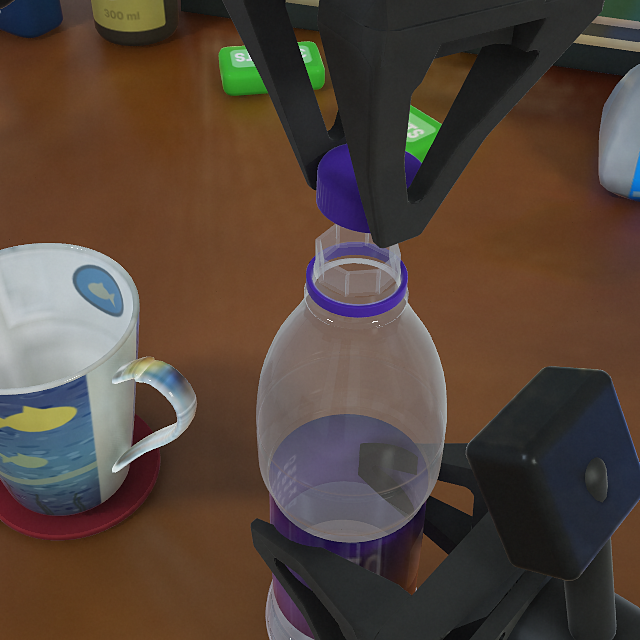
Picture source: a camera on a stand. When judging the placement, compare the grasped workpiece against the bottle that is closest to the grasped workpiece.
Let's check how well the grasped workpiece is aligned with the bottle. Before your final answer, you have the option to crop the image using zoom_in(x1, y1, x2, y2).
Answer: zoom_in(250, 120, 440, 310)
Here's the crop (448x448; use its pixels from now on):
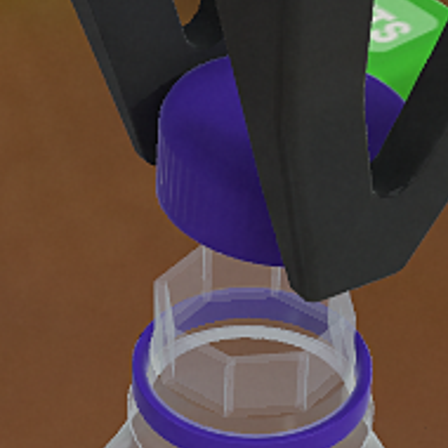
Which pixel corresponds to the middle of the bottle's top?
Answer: (254, 298)
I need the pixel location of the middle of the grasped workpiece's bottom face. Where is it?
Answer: (280, 195)
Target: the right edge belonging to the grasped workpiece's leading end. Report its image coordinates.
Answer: (406, 208)
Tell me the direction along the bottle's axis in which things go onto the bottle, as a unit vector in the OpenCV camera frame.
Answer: [-0.01, 0.73, 0.69]
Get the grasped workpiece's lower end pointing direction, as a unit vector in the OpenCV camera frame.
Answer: [-0.08, 0.76, 0.65]
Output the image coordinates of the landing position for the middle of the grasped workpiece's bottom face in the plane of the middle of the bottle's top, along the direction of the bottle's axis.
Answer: (276, 264)
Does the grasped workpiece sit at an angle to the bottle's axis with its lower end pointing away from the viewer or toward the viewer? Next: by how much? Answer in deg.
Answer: 3° toward
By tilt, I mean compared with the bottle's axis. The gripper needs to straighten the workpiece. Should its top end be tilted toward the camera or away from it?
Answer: toward
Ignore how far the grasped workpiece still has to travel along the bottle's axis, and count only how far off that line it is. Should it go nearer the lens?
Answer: Yes
